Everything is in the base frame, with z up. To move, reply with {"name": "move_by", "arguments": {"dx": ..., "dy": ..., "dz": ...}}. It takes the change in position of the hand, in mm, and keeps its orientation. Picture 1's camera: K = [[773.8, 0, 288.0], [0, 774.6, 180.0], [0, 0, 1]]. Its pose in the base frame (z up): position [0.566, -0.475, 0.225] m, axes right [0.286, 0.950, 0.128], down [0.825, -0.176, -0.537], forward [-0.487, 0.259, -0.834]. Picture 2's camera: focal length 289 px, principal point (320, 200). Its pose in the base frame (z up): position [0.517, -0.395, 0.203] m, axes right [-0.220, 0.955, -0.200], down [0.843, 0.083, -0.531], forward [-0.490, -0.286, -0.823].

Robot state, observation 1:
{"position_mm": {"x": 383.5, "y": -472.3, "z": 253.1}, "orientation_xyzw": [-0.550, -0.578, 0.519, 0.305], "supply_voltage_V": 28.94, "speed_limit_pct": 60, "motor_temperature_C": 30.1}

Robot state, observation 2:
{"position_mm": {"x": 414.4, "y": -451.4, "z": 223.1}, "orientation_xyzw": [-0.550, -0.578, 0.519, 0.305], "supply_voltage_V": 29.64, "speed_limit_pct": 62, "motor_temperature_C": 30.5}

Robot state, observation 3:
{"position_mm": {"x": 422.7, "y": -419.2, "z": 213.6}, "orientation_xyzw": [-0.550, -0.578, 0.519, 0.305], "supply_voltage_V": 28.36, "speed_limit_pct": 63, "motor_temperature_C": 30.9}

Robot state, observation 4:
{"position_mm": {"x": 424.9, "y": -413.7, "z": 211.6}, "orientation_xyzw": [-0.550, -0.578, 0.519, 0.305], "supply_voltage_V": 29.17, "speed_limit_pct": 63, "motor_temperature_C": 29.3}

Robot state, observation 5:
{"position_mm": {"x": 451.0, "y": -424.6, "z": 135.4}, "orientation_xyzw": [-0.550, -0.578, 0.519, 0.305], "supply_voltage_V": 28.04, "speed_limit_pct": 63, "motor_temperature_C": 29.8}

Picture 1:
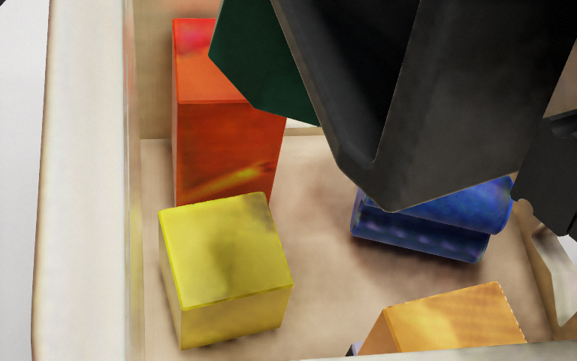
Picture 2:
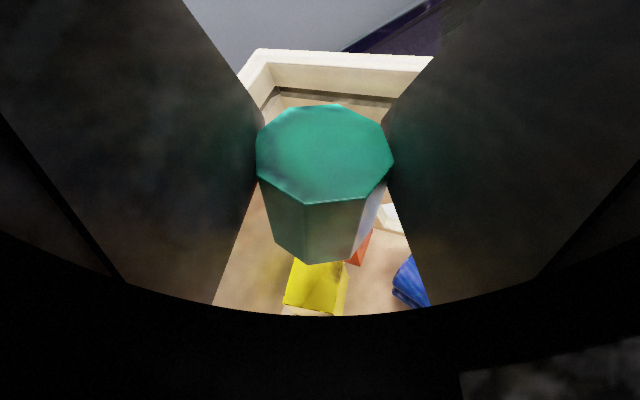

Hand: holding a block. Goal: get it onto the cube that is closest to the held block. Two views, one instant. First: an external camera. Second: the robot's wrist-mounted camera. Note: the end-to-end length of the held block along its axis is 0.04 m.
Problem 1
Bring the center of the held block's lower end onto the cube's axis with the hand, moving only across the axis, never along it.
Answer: {"name": "move_by", "arguments": {"dx": 9.8, "dy": -14.7, "dz": 0.0}}
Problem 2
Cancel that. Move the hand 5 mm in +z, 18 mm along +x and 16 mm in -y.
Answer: {"name": "move_by", "arguments": {"dx": 18.0, "dy": -16.0, "dz": 5.0}}
